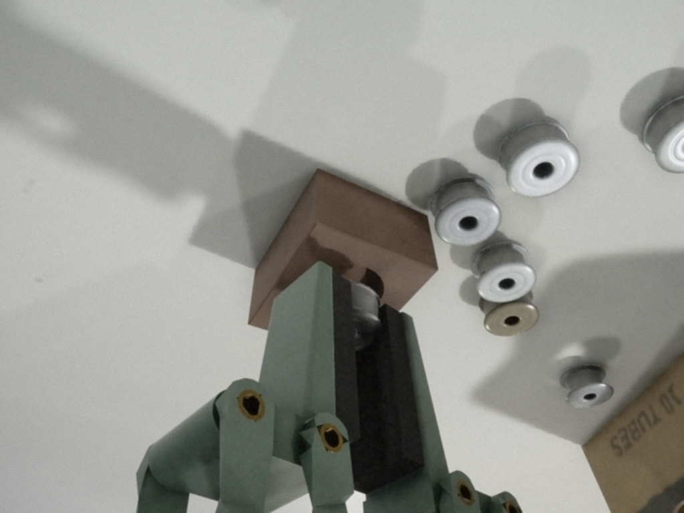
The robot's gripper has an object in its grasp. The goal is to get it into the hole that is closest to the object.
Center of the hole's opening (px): x=346, y=290
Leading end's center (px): x=344, y=302
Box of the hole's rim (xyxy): [309, 264, 384, 314]
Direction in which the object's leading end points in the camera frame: [-0.02, -0.70, 0.71]
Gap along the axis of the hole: 8 mm
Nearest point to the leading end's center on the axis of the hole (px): x=347, y=310
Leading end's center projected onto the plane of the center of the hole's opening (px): x=344, y=283
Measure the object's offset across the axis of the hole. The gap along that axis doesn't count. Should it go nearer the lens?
No
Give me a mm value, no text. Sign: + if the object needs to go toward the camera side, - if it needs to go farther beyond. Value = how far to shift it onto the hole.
-4
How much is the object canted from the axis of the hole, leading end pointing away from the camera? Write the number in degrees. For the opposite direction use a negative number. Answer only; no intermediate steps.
0
